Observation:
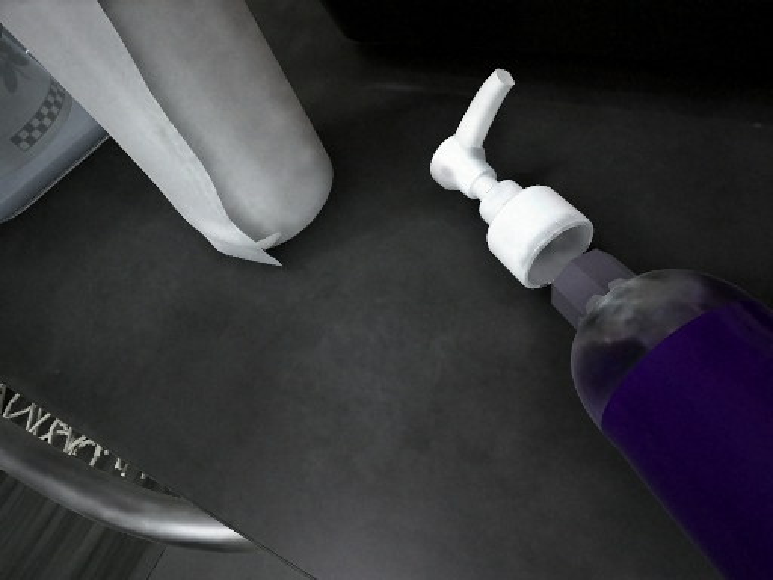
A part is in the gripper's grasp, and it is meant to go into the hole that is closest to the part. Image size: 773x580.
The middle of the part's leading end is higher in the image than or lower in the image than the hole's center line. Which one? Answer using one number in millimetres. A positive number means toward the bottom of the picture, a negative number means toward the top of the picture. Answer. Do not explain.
+0.5

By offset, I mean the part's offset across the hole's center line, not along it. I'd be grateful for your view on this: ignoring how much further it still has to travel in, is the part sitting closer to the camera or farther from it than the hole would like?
farther

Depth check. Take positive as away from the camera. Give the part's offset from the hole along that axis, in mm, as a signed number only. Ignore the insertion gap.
+1.8

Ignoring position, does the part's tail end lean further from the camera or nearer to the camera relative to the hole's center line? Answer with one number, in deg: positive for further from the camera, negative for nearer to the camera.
-13

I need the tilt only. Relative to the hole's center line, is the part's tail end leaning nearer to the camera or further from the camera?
Nearer

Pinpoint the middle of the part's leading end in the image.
(581, 279)

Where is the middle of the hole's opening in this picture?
(559, 256)

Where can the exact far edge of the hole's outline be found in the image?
(570, 266)

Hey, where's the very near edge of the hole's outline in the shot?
(546, 244)

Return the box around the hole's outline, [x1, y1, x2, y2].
[527, 225, 589, 285]

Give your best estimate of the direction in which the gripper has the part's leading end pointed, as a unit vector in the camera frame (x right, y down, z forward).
[-0.36, -0.60, 0.71]

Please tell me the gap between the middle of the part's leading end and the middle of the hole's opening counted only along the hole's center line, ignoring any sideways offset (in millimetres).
9.6 mm

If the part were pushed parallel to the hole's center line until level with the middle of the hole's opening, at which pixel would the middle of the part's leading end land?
(559, 259)

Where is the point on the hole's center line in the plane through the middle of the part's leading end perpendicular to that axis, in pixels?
(581, 277)
